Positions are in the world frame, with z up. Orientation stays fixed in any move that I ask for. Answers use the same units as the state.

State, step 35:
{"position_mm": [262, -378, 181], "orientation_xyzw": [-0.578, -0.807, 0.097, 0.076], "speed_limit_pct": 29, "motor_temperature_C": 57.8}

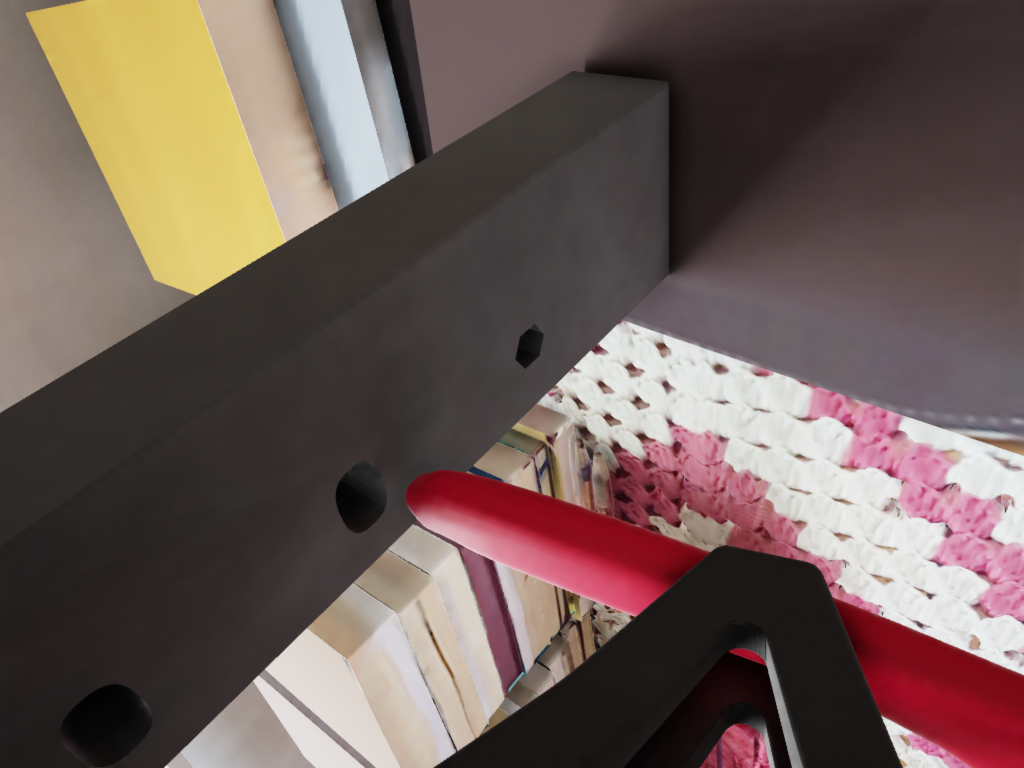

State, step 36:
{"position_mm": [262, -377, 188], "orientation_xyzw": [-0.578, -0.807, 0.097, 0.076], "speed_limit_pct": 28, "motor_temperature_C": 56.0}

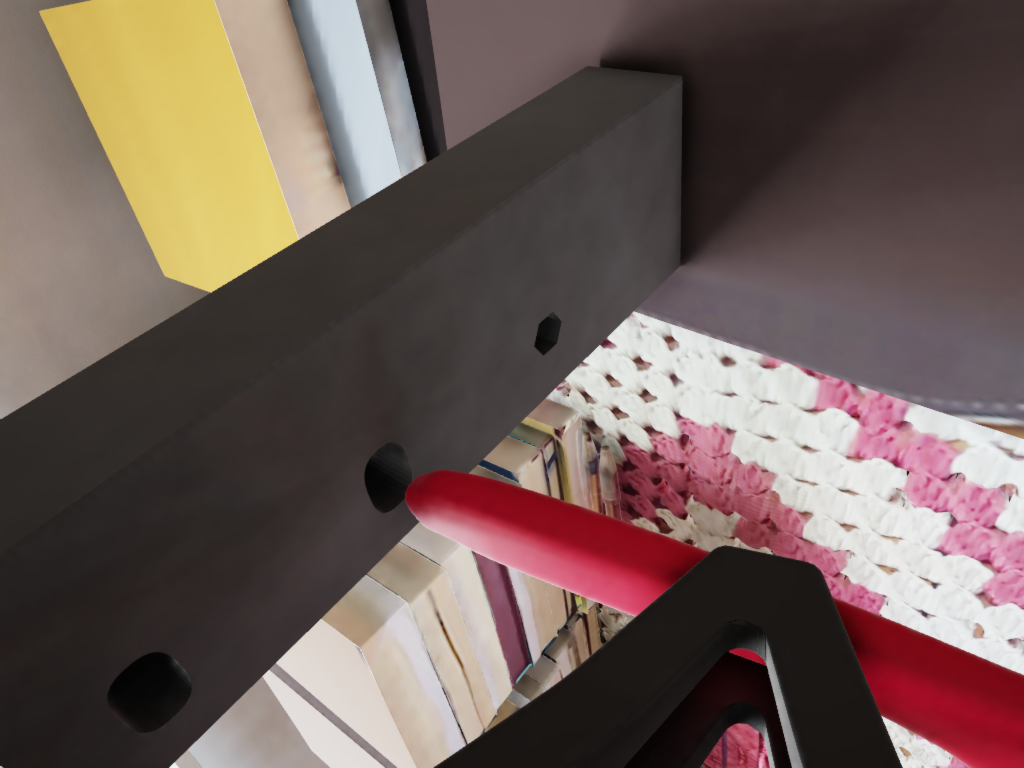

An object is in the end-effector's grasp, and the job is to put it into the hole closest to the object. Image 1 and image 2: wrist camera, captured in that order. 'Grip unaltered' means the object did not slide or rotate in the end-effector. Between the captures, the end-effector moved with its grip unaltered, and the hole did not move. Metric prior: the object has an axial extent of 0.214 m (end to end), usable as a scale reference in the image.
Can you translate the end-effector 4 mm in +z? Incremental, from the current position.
[0, 0, 4]

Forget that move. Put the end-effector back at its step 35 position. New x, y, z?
[262, -378, 181]
